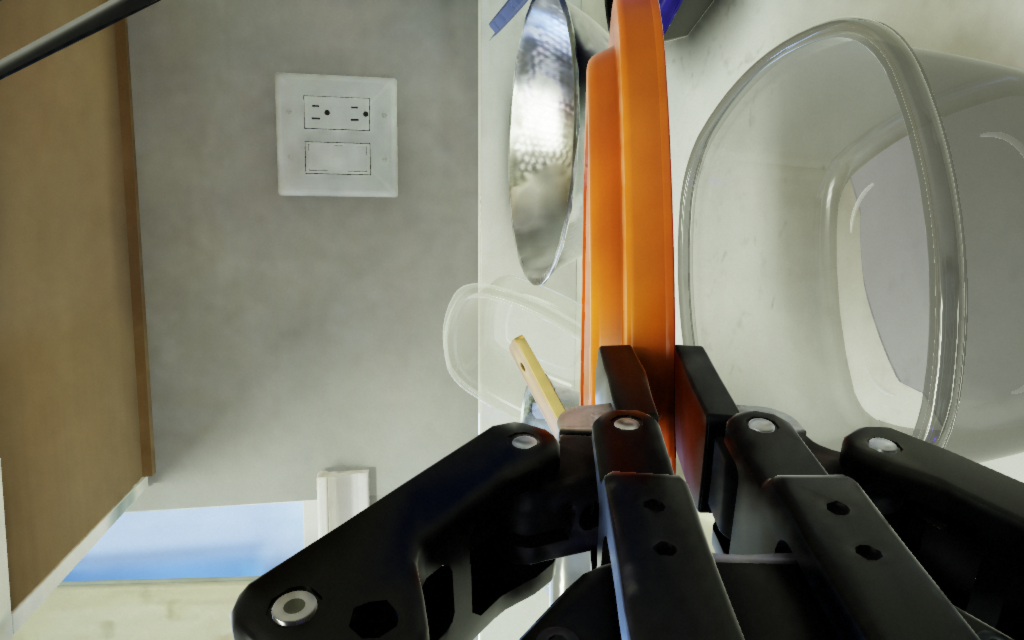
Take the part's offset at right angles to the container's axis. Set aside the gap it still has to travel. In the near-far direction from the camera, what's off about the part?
It's too near the camera.
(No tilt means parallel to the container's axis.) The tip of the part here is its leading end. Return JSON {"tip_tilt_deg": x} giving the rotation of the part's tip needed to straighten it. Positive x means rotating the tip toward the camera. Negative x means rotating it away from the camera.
{"tip_tilt_deg": -16}
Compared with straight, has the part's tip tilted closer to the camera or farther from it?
Closer to the camera.
